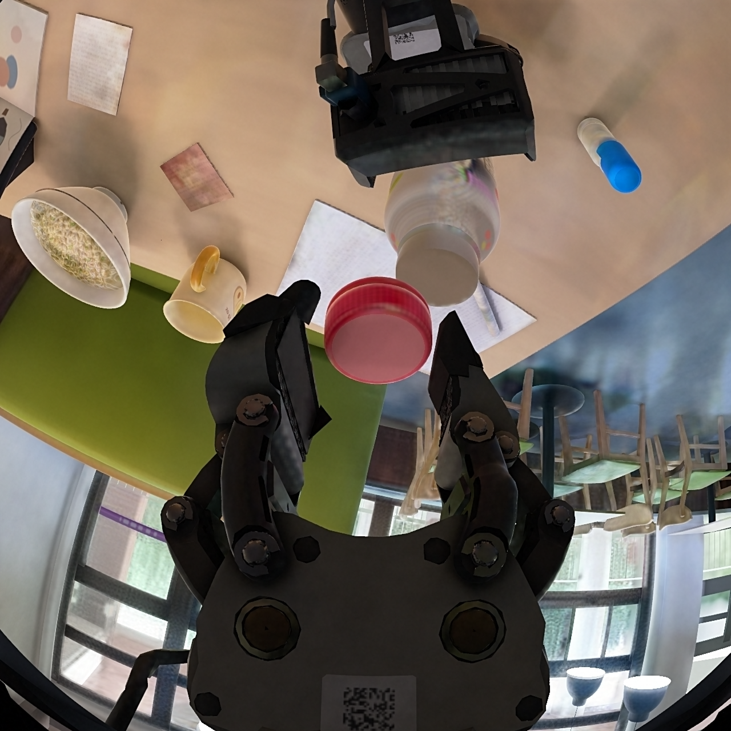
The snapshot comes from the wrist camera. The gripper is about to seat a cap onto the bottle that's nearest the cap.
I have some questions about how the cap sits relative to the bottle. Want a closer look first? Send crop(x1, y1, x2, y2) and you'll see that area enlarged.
crop(260, 120, 580, 440)
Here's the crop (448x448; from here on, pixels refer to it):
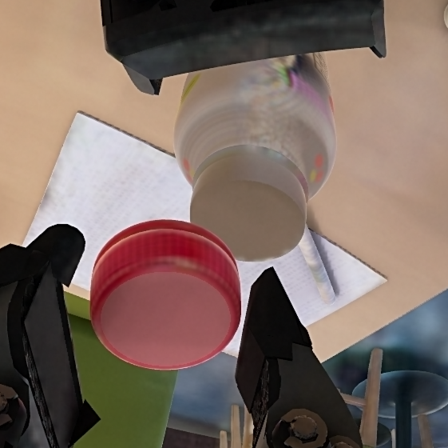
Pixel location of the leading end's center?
x=165, y=280
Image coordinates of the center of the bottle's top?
x=246, y=224
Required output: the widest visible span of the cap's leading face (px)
145 px
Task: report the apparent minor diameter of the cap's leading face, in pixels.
113 px
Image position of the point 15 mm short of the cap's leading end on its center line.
x=165, y=316
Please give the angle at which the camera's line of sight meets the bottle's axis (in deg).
46°
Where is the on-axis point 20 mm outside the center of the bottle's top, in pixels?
x=241, y=272
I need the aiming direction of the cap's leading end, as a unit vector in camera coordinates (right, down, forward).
[0.02, -0.72, 0.69]
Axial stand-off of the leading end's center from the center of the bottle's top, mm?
29.2 mm
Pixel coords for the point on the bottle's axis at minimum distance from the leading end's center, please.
x=238, y=297
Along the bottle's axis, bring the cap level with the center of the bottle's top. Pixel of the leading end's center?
x=181, y=208
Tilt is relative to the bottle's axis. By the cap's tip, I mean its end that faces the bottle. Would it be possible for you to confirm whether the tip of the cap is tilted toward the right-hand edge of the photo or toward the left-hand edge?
It is tilted toward the left-hand edge.
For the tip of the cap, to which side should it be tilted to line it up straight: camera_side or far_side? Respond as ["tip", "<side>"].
["tip", "camera_side"]
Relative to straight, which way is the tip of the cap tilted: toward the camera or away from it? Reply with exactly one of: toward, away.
away
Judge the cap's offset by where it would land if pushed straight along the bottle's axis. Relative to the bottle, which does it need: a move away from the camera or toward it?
away
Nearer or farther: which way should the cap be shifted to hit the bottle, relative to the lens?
Farther
